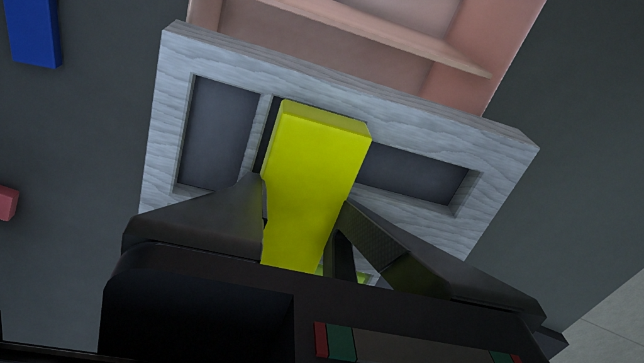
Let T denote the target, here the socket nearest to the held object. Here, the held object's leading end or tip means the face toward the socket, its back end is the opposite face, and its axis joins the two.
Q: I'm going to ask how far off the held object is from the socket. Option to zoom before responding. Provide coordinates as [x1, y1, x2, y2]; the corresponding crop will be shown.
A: [190, 0, 480, 290]
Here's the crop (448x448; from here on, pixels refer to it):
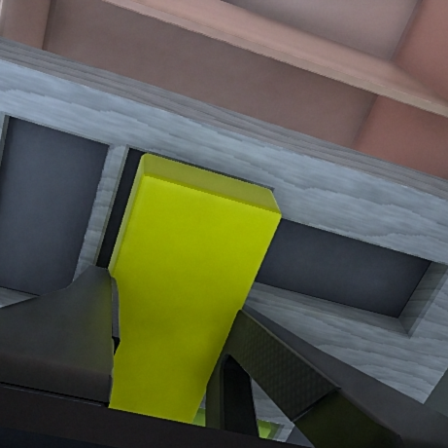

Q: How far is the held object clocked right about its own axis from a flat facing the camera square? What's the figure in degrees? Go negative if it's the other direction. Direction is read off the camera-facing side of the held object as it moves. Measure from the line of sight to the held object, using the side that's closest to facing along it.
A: +20.0

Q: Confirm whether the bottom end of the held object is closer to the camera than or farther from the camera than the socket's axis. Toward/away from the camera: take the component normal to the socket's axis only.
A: closer
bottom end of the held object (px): [168, 285]
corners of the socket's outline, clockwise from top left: [127, 145], [273, 188], [185, 396], [63, 371]
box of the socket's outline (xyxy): [63, 145, 273, 396]
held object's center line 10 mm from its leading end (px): [169, 309]
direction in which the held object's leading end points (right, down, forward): [-0.08, -0.51, 0.86]
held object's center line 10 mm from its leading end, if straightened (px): [169, 310]
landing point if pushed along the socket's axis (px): [167, 279]
